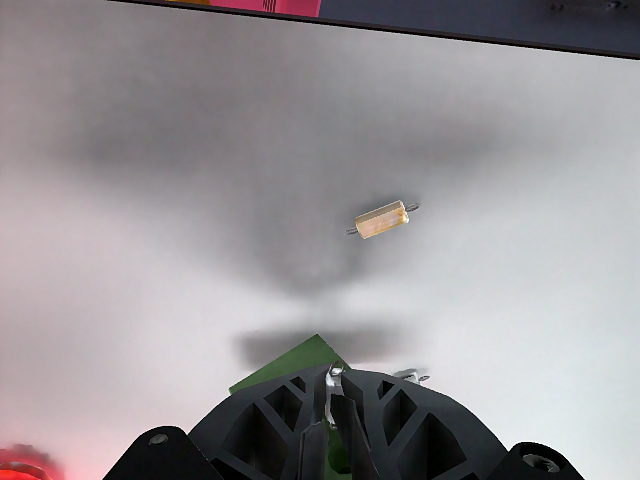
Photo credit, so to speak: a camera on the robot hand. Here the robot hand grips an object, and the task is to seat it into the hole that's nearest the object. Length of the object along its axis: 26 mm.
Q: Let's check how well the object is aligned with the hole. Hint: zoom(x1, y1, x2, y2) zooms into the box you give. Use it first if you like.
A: zoom(230, 310, 400, 480)
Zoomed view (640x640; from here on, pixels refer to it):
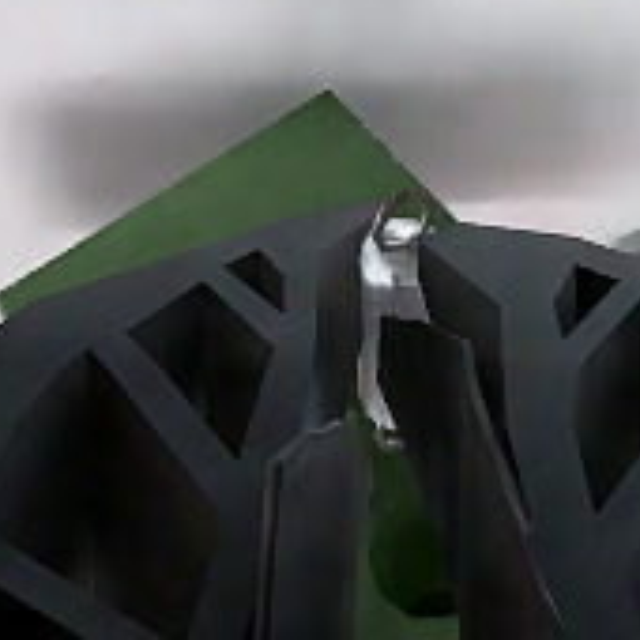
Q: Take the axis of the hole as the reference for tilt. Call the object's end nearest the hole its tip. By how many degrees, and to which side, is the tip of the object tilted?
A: 7.6° to the left
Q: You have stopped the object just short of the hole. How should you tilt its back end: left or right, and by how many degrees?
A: Left, 7.6°
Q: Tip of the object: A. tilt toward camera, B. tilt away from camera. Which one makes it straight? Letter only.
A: B
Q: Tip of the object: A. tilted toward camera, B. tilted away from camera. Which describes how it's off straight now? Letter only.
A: A
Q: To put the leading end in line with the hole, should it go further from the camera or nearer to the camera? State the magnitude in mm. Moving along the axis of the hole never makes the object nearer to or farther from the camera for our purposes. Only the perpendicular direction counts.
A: Nearer, 7.7 mm
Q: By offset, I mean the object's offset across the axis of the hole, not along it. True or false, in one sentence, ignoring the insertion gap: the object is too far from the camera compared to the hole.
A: True, it is too far from the camera.
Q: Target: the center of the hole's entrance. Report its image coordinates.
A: (427, 554)
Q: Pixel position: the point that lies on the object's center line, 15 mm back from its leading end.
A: (404, 306)
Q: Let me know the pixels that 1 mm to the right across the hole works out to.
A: 12.5
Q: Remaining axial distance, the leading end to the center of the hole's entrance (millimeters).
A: 2.3 mm
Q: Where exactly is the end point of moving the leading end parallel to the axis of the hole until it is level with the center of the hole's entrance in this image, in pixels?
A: (407, 463)
